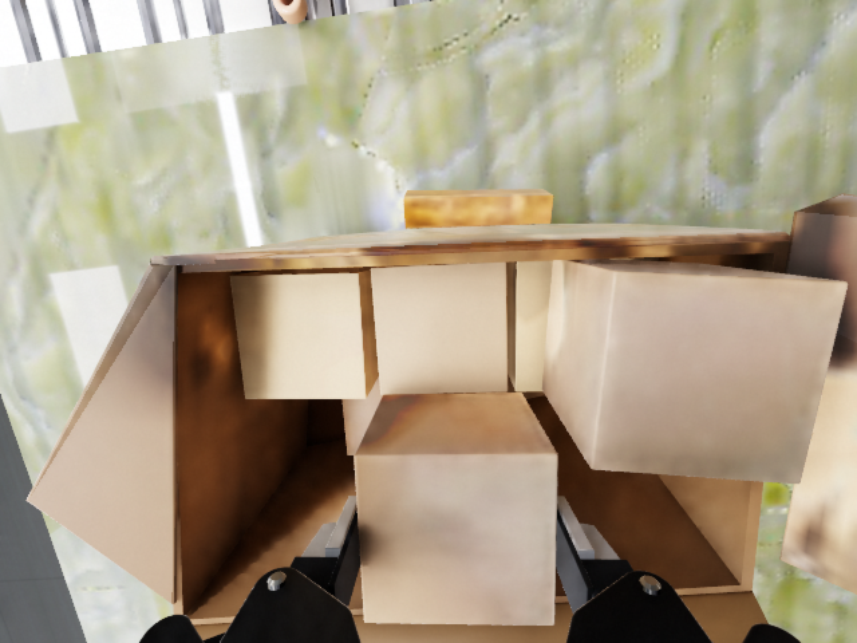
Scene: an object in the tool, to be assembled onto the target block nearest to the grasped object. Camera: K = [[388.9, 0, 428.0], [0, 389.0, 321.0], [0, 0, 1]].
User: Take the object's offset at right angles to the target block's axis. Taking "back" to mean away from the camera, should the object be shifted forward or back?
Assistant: back

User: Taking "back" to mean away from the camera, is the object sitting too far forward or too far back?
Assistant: too far forward

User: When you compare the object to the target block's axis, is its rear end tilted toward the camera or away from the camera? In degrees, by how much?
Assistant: toward, 3°

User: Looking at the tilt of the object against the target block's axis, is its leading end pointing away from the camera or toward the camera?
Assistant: away

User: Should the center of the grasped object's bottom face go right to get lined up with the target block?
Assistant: no

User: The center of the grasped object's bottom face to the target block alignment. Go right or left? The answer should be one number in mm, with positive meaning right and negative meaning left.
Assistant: -34.3
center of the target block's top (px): (391, 413)
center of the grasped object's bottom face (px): (453, 455)
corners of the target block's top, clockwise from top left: (338, 369), (439, 366), (443, 455), (346, 456)
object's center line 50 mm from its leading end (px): (456, 532)
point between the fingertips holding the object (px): (455, 512)
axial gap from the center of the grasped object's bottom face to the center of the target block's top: 50.4 mm
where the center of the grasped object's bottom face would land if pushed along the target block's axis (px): (453, 408)
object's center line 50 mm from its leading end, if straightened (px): (453, 538)
